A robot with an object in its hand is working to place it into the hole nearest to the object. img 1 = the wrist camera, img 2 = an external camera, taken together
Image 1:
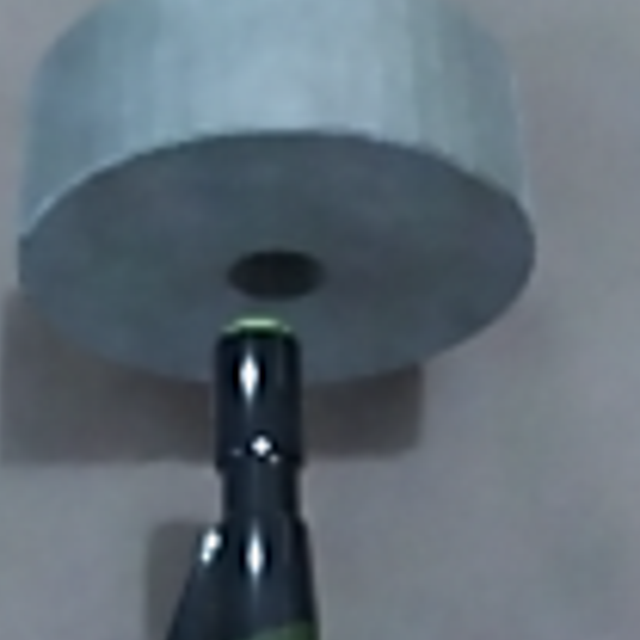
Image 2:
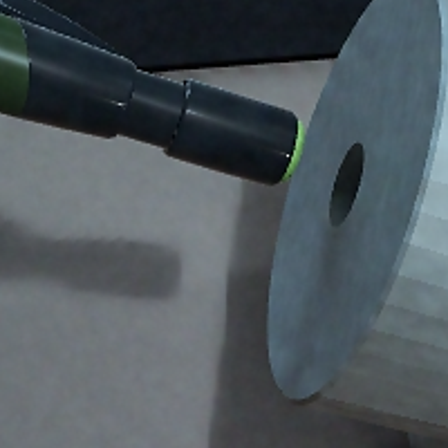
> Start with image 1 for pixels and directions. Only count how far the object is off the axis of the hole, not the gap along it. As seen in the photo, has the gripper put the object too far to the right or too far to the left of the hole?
It has put it too far to the left.
